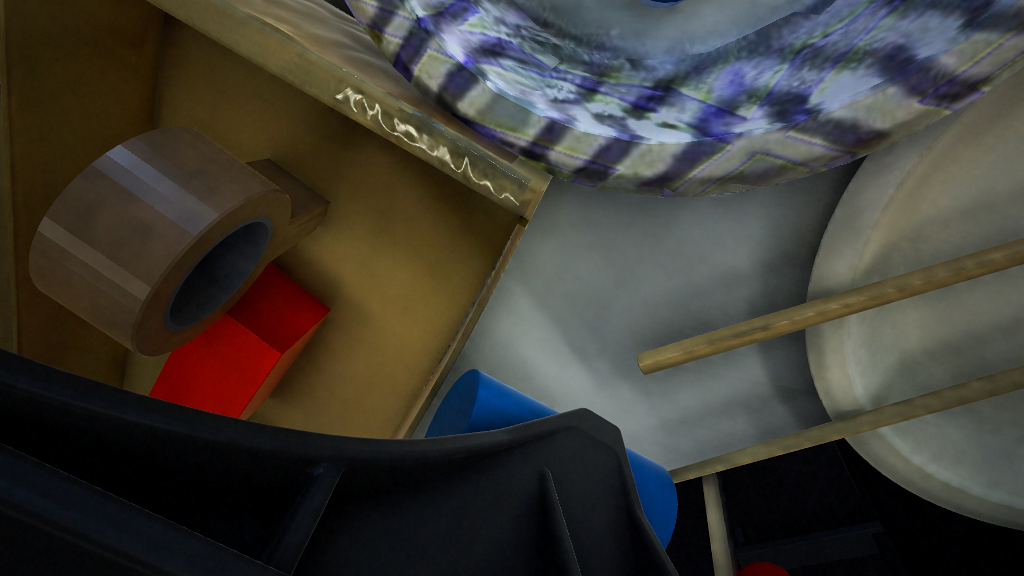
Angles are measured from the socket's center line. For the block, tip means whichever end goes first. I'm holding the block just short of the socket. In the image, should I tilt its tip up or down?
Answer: Up
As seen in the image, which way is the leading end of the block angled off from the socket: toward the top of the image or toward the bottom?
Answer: bottom
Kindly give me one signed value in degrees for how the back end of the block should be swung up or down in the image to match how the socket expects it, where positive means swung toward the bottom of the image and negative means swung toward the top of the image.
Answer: +8°
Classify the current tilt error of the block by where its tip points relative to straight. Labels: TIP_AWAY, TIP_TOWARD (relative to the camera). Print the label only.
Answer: TIP_TOWARD
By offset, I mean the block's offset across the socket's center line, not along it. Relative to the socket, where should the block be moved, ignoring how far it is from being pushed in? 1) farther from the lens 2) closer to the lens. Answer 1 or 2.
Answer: 1
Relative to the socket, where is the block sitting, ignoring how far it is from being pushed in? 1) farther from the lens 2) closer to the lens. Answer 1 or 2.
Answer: 2
